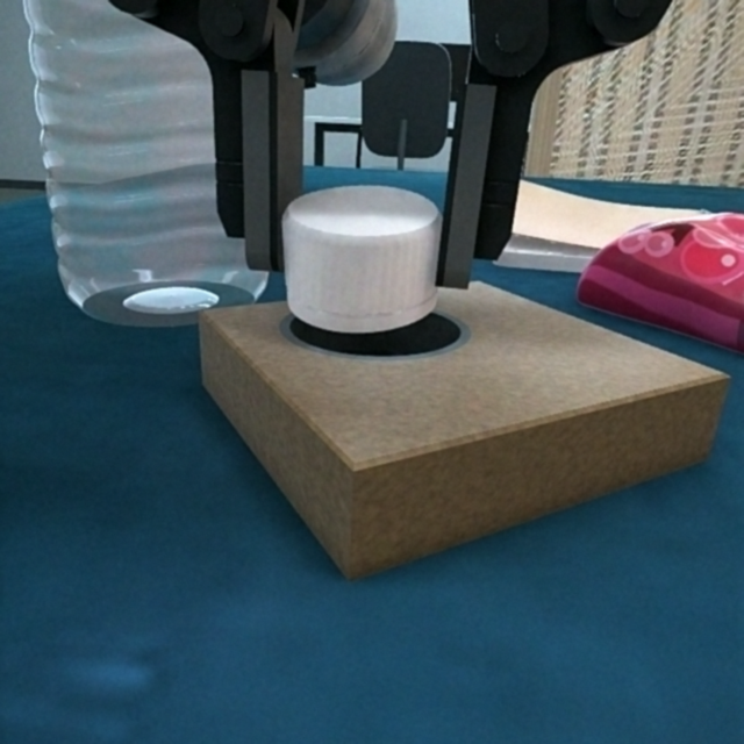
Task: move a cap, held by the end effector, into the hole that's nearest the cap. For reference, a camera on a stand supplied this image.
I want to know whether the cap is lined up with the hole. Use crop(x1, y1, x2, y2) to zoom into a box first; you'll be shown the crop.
crop(150, 110, 530, 490)
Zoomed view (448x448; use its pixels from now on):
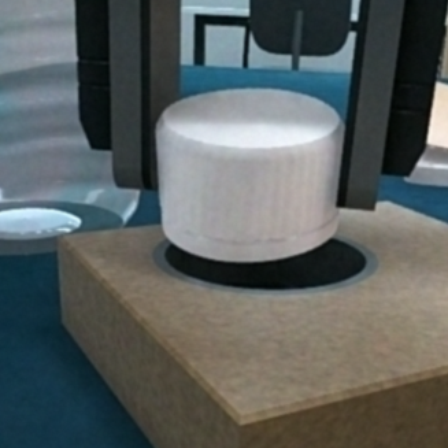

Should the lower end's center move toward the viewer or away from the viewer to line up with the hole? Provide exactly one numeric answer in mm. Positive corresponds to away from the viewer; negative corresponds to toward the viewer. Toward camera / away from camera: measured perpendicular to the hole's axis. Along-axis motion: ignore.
-0.7

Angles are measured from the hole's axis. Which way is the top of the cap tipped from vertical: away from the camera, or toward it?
toward

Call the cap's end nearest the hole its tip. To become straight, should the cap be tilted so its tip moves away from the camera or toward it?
It should be tilted so its tip moves toward the camera.

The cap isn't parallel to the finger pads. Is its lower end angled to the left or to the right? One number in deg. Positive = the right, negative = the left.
0.6

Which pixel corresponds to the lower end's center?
(249, 222)

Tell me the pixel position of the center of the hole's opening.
(265, 254)

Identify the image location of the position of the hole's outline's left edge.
(164, 250)

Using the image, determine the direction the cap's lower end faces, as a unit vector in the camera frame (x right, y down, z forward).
[-0.03, 0.83, 0.55]

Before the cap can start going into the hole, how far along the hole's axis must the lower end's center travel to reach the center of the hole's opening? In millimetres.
5.9 mm

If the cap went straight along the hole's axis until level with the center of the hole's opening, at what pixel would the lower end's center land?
(248, 253)
